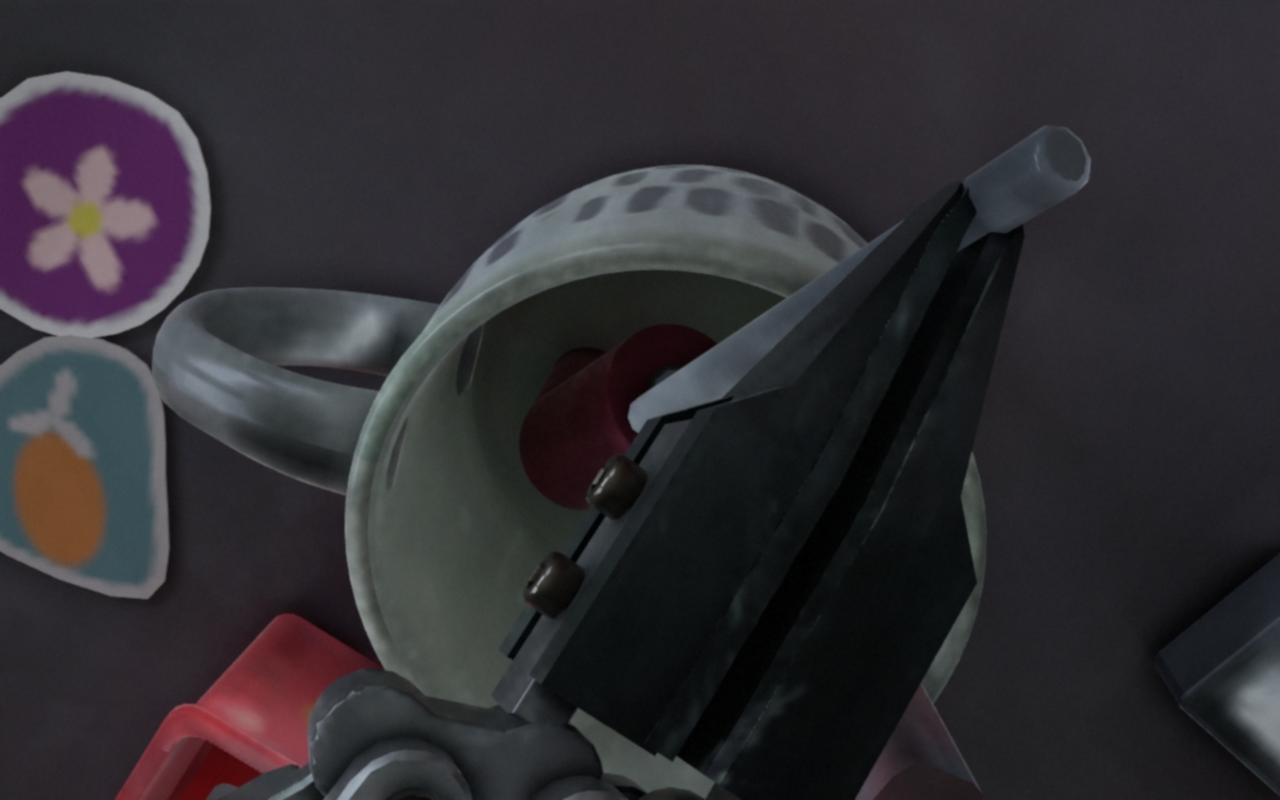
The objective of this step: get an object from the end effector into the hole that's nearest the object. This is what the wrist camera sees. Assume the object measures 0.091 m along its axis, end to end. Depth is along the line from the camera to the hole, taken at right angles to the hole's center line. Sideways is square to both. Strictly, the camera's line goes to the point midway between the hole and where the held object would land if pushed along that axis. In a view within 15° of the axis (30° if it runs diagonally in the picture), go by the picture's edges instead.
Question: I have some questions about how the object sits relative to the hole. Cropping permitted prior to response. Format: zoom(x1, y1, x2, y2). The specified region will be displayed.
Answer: zoom(500, 290, 730, 520)
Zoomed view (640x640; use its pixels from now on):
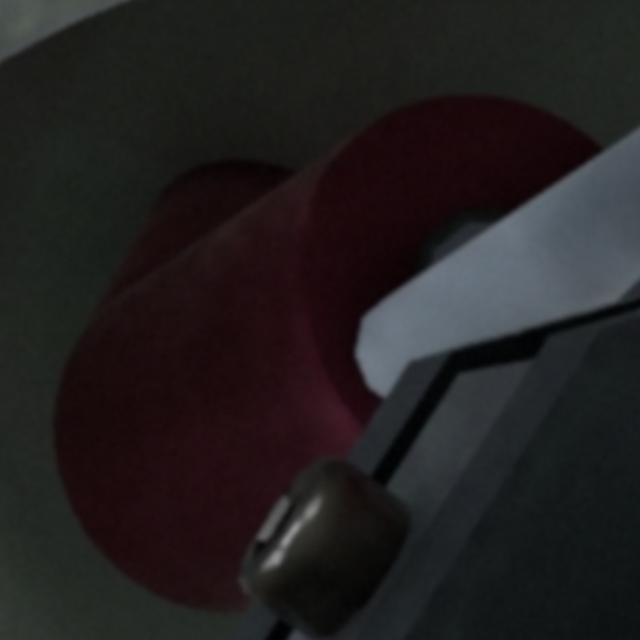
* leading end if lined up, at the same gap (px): (505, 290)

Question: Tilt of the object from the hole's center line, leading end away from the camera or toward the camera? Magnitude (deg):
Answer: 1° toward

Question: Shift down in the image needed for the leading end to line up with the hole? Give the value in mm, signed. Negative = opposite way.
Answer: -0.7

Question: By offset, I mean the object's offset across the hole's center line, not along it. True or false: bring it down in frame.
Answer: False
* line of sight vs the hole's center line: 29°
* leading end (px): (405, 356)

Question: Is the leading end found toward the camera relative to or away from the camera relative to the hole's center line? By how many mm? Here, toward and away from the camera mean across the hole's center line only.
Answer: 7.5 mm toward

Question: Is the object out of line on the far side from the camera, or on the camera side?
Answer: On the camera side, 7.5 mm.

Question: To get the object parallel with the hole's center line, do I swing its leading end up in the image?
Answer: yes

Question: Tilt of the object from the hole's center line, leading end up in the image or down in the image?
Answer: down
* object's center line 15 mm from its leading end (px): (523, 282)
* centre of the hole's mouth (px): (496, 294)
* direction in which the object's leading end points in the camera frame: [-0.40, 0.26, 0.88]
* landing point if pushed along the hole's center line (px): (396, 360)
